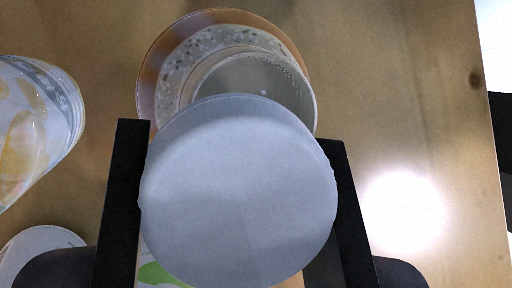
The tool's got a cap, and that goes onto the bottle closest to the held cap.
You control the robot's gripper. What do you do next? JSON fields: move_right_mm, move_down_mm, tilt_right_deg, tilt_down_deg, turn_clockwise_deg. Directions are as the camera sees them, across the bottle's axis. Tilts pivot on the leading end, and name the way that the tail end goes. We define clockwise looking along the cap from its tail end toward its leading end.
{"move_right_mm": 6.1, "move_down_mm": -12.1, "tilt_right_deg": 1, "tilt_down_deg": -10, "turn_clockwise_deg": 0}
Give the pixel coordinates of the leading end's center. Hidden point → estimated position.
[233, 178]
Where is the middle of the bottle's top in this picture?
[253, 118]
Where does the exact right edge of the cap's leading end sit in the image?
[318, 175]
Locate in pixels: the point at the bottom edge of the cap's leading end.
[232, 254]
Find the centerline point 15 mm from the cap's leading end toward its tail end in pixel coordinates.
[241, 211]
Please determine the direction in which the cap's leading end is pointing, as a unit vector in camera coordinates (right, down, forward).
[-0.15, -0.35, 0.93]
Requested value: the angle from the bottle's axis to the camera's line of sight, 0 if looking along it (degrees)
12.2 degrees
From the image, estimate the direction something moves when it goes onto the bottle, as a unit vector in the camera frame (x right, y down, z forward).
[-0.18, -0.18, 0.97]
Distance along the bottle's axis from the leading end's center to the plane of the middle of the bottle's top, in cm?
Hard to tell when looking along the axis: roughly 0.20 to 1.40 cm. A look from the side would settle it.
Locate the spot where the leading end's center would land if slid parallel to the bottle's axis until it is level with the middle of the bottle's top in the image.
[227, 168]
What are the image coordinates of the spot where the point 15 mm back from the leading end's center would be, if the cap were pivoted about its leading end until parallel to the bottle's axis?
[243, 198]
